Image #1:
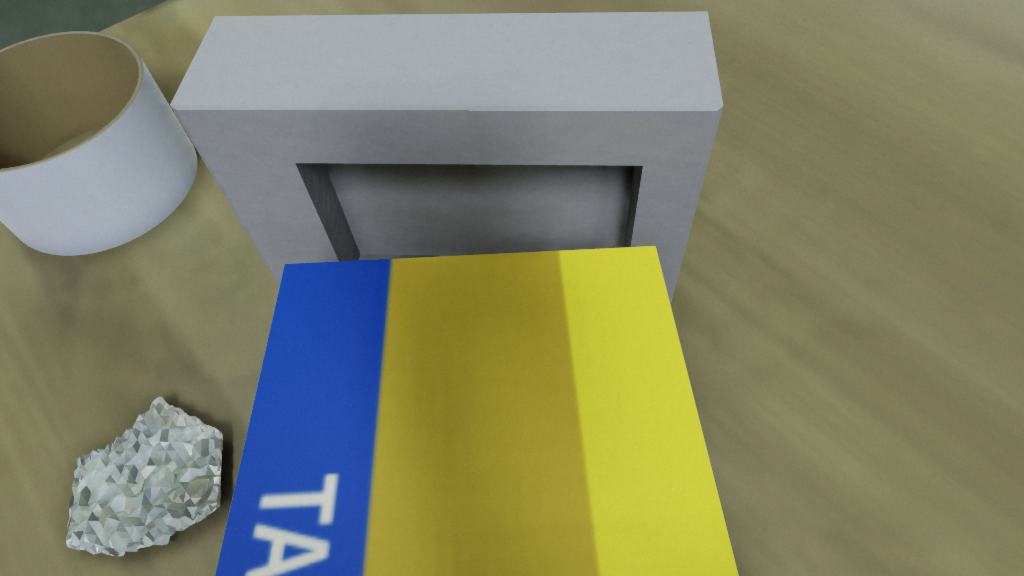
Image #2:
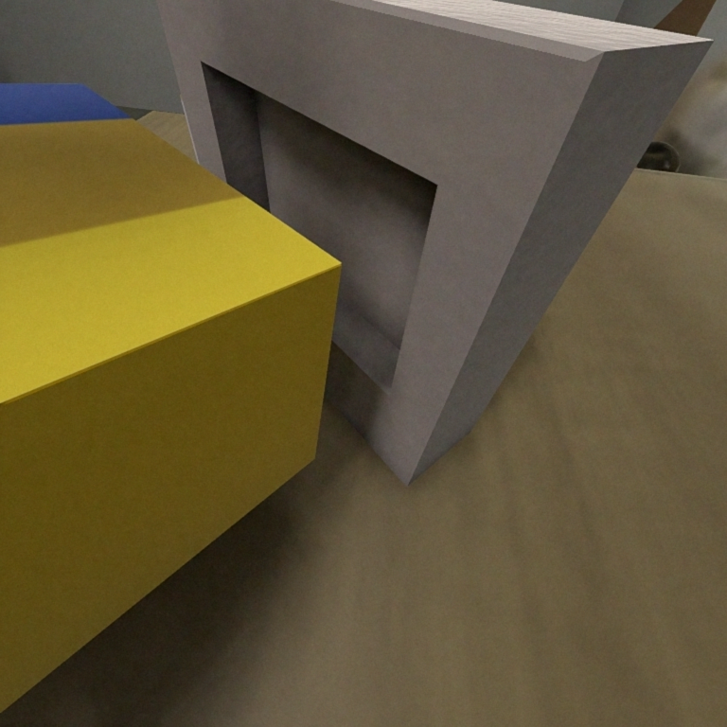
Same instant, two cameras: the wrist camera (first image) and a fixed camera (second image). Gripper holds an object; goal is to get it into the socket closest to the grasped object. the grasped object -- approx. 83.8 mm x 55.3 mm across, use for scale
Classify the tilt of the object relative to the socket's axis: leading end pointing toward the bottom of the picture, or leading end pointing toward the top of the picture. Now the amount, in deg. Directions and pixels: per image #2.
1 degree down

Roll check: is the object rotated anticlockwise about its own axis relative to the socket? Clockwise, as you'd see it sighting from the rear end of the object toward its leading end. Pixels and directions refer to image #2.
no

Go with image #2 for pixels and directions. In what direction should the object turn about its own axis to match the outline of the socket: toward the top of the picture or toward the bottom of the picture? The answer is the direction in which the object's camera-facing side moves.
up

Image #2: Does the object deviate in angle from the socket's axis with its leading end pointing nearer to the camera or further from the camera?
further

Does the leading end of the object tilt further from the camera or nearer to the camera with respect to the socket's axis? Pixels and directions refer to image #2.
further
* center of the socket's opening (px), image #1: (476, 236)
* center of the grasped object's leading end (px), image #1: (478, 327)
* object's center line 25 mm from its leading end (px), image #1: (479, 413)
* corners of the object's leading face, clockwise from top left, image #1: (284, 264), (655, 245), (628, 376), (338, 391)
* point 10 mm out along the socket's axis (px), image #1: (473, 266)
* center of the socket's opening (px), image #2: (296, 232)
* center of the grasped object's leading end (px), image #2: (204, 280)
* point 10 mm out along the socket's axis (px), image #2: (263, 243)
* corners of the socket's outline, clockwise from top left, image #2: (200, 60), (437, 184), (389, 396), (241, 251)
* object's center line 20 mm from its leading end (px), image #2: (112, 312)
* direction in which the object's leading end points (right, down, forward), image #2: [0.68, -0.46, 0.58]
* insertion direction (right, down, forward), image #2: [0.77, -0.45, 0.46]
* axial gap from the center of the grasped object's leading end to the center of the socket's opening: 2.75 cm
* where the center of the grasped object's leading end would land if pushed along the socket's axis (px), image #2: (303, 245)
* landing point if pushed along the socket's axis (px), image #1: (486, 243)

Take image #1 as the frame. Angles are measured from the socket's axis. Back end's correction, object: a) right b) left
b

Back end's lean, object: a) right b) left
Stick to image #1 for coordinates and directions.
a
